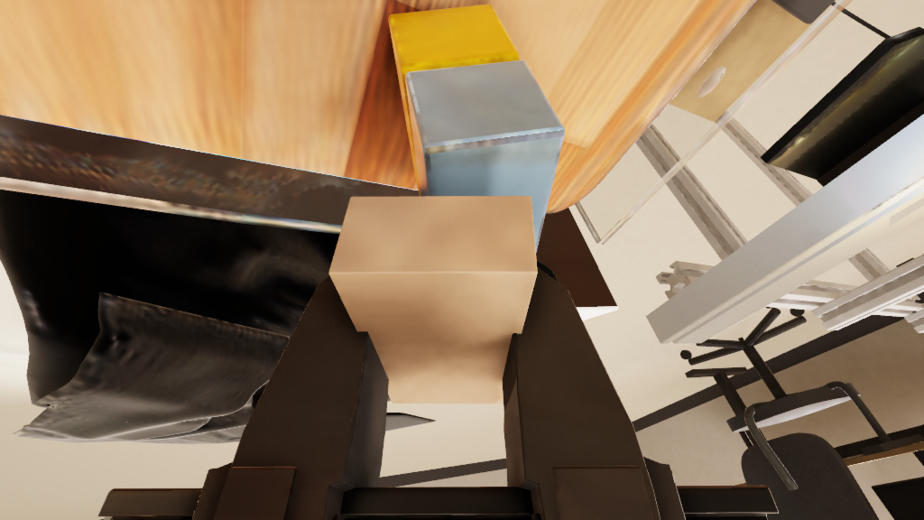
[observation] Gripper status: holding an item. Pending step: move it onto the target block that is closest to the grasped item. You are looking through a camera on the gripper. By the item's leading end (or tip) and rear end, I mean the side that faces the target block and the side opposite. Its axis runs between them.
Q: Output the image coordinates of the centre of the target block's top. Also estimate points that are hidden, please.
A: (489, 238)
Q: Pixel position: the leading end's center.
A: (447, 293)
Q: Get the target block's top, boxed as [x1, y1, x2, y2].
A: [421, 128, 569, 307]
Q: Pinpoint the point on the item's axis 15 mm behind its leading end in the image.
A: (445, 357)
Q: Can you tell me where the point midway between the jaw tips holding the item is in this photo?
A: (445, 293)
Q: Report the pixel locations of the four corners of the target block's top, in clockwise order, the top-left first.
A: (421, 148), (569, 128), (529, 290), (439, 307)
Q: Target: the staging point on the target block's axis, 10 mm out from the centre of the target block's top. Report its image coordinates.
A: (499, 270)
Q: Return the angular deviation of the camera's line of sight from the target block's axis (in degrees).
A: 53 degrees
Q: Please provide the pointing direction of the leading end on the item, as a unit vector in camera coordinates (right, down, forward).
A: [0.01, -0.80, 0.59]
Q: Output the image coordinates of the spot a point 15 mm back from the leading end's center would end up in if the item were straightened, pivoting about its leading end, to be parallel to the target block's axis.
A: (460, 356)
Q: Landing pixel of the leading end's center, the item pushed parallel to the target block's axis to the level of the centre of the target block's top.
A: (436, 240)
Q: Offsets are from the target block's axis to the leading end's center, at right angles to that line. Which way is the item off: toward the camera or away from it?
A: Toward the camera, 4.6 mm.
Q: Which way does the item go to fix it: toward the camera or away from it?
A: Away from the camera, 4.6 mm.
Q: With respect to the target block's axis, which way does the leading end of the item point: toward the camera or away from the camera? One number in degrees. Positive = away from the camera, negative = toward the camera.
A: 2
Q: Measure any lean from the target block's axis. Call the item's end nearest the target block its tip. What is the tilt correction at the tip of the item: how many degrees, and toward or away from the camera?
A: 2° toward the camera
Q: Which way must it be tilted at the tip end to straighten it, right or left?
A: left
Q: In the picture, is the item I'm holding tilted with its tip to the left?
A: No
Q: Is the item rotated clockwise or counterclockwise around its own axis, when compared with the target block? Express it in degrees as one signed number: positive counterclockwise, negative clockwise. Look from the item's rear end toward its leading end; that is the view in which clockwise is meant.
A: 0
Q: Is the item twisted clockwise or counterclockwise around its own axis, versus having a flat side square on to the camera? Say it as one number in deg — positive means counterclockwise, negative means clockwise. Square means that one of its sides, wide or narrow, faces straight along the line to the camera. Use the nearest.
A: 3
